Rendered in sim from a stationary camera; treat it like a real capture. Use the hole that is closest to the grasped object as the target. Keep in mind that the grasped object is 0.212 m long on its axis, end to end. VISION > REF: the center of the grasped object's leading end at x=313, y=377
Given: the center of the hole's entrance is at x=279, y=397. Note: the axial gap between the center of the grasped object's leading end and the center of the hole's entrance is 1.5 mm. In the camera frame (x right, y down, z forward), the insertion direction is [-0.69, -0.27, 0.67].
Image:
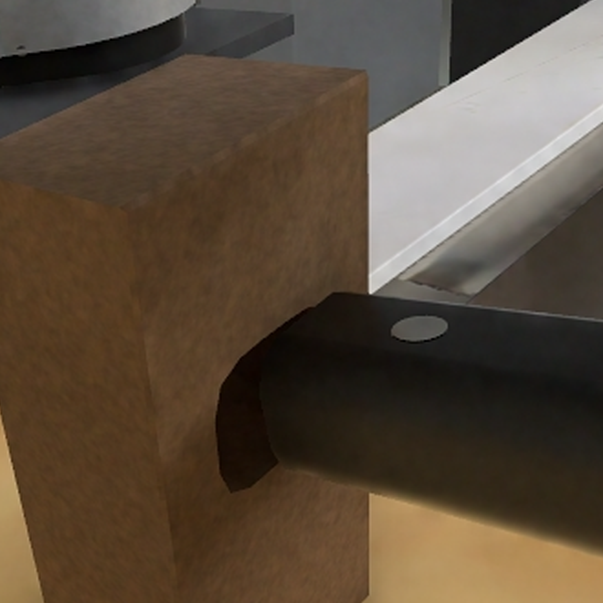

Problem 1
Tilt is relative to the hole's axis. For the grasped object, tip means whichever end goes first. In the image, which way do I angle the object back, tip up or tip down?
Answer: Tip up
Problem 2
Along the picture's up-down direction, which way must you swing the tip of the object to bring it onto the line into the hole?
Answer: Upward
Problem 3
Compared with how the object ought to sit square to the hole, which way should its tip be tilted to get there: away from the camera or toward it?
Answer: Toward it
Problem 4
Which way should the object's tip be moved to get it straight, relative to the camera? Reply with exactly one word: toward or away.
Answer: toward
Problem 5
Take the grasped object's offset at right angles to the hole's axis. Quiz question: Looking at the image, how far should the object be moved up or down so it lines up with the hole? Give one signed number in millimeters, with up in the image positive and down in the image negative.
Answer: -4 mm
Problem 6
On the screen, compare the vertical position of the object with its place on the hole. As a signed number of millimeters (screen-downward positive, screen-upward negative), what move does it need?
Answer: +4 mm
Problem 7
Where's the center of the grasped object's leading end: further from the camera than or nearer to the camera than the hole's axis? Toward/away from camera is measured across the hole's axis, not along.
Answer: further
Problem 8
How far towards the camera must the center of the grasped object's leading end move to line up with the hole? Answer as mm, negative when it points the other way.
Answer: +4
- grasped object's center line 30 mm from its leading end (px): x=522, y=416
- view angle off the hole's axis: 60 deg
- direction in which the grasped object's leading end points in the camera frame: [-0.65, -0.14, 0.75]
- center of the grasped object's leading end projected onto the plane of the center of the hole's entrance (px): x=304, y=373
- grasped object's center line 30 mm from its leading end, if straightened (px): x=522, y=447
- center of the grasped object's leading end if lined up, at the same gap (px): x=288, y=400
